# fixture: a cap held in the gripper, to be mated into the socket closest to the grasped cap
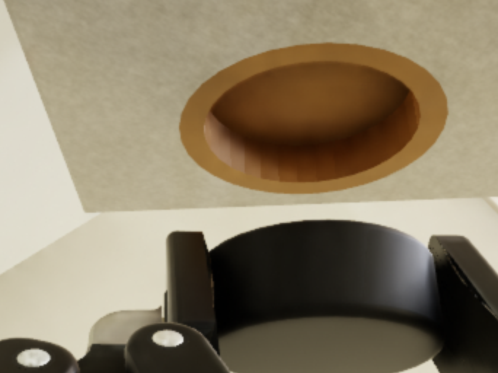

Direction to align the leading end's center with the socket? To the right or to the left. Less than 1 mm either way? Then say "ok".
Right
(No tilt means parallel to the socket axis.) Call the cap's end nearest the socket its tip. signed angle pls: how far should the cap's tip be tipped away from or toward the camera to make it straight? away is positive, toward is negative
+3.7°
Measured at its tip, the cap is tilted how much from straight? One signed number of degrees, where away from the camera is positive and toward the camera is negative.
-3.7°
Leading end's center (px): (312, 264)
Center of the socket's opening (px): (309, 127)
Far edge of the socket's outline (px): (314, 182)
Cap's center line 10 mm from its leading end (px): (316, 315)
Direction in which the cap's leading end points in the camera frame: [0.04, -0.87, 0.49]
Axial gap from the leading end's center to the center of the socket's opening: 31 mm
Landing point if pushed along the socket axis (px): (300, 127)
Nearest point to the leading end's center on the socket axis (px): (322, 264)
